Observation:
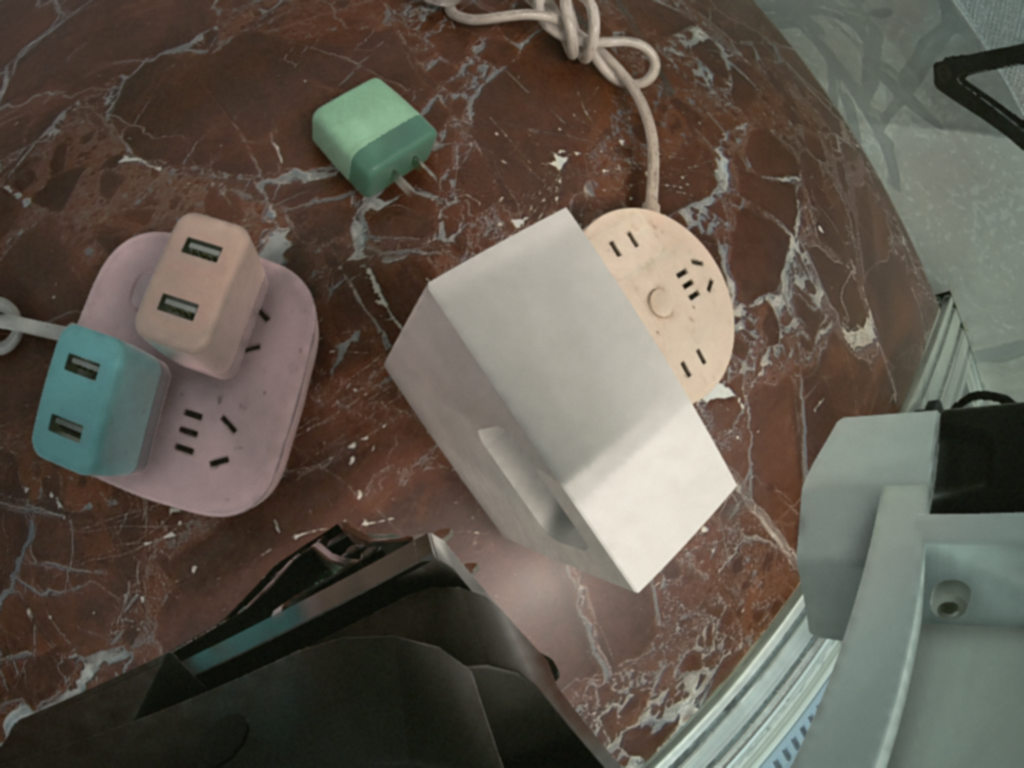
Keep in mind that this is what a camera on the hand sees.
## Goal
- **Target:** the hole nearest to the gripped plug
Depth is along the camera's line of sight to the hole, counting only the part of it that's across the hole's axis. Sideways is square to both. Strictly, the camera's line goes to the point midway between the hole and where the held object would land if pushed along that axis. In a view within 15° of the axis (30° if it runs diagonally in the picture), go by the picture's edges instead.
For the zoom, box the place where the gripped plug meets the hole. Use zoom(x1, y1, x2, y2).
zoom(350, 340, 620, 610)
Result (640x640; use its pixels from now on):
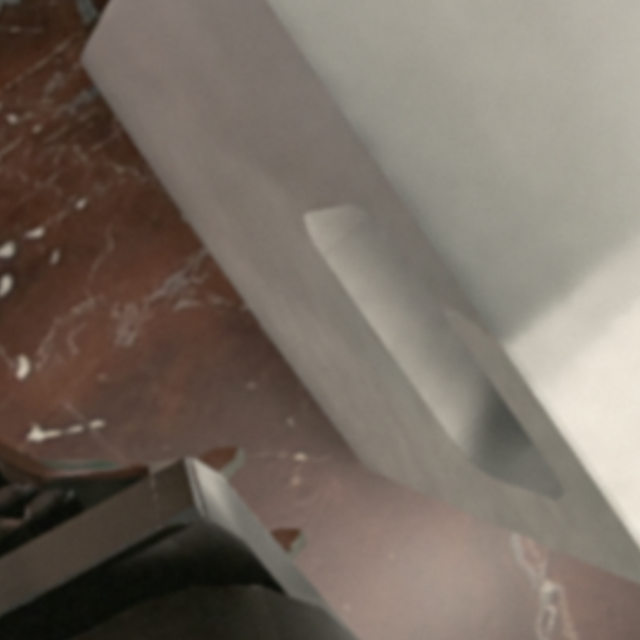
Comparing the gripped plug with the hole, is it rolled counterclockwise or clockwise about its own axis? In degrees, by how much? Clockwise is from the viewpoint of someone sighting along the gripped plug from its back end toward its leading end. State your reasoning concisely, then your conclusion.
Across its leading end, its midline runs from [227, 444] to [295, 535]
Matched to the hole, that would run from [221, 445] to [301, 534]
So it's rolled about 10° clockwise
Answer: 10° clockwise
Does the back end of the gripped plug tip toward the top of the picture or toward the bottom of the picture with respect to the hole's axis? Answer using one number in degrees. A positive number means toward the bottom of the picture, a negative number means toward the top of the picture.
11
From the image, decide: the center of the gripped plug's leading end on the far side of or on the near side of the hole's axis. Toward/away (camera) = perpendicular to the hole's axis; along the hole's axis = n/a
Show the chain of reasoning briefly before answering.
Leading end at [261, 491], hole at [428, 355]
Gap along the axis ≈ 25.8 mm
Pushed straight in, it lands at [434, 353]
Its miss has a component of 6.1 px to the near side
Scale that way ≈ 2.27 px/mm
Offset = 6.1 / 2.27 = 2.7 mm
Answer: near side
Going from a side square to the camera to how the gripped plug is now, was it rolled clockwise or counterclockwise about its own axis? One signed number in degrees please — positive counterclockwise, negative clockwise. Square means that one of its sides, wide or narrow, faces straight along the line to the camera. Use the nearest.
-30
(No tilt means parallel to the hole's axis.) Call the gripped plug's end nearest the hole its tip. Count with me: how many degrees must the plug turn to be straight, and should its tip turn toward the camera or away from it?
23 degrees, toward the camera.
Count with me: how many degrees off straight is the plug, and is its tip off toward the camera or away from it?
23 degrees, away from the camera.
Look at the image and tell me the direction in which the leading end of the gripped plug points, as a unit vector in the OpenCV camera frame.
[0.49, -0.49, 0.72]
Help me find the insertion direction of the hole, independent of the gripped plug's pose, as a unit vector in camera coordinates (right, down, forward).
[0.76, -0.54, 0.36]
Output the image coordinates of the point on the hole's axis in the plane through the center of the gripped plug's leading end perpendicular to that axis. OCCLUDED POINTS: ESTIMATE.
[258, 490]
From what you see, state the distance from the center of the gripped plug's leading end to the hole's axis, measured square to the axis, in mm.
2.7
